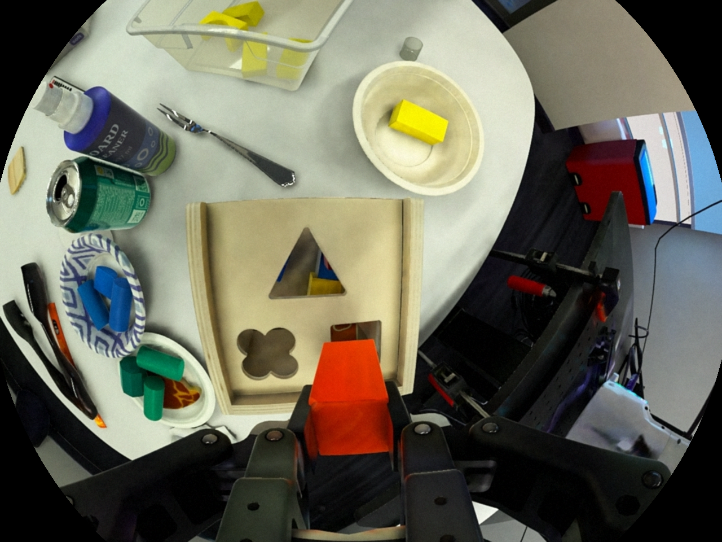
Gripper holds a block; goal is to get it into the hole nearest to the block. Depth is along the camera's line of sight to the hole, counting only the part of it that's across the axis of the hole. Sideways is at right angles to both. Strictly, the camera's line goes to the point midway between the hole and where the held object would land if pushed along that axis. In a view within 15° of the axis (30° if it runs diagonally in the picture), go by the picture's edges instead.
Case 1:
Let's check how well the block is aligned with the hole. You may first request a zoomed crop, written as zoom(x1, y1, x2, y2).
zoom(210, 280, 410, 480)
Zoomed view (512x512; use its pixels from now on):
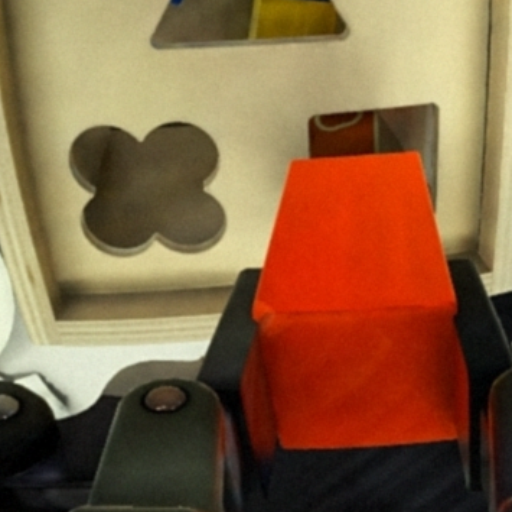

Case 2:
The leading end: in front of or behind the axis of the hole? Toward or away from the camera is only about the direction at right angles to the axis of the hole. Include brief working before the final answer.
Leading end at (359, 212), hole at (375, 170)
Gap along the axis ≈ 23.8 mm
Pushed straight in, it lands at (339, 166)
Its miss has a component of 19.1 px toward the viewer
Scale that way ≈ 3.28 px/mm
Offset = 19.1 / 3.28 = 5.8 mm
So: in front

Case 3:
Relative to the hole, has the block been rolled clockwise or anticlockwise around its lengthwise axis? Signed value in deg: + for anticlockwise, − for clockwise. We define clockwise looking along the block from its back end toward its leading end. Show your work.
Across its leading end, its midline runs from (297, 216) to (422, 206)
Matched to the hole, that would run from (297, 213) to (422, 210)
So it's rolled about 3° anticlockwise
So: 3

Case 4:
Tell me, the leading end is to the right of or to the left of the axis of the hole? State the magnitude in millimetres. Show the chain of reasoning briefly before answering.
Leading end at (359, 212), hole at (375, 170)
Gap along the axis ≈ 23.8 mm
Pushed straight in, it lands at (339, 166)
Its miss has a component of 31.0 px to the left
Scale that way ≈ 3.8 px/mm
Offset = 31.0 / 3.8 = 8.2 mm
So: left, 8.2 mm

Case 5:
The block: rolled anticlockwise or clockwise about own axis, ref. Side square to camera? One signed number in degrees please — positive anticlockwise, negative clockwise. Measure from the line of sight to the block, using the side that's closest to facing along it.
4

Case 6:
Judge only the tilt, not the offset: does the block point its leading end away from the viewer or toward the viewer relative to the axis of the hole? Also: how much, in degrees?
away, 9°

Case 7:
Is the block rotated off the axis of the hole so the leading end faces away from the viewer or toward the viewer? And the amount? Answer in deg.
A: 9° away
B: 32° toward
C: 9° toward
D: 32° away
A

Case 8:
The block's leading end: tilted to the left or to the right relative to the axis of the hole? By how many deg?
right, 10°

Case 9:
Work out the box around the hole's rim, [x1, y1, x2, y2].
[307, 102, 439, 233]

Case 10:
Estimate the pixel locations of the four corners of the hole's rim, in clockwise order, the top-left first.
(307, 115), (439, 102), (435, 216), (313, 233)

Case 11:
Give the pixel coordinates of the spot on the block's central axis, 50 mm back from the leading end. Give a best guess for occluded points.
(363, 346)

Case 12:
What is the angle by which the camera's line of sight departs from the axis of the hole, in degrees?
31°

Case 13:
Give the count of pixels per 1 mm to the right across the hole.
3.8

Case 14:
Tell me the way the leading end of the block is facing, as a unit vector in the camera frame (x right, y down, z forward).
[-0.05, -0.10, 0.99]

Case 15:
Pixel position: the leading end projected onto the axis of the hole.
(401, 214)

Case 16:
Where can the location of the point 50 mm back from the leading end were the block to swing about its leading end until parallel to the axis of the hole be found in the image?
(429, 357)
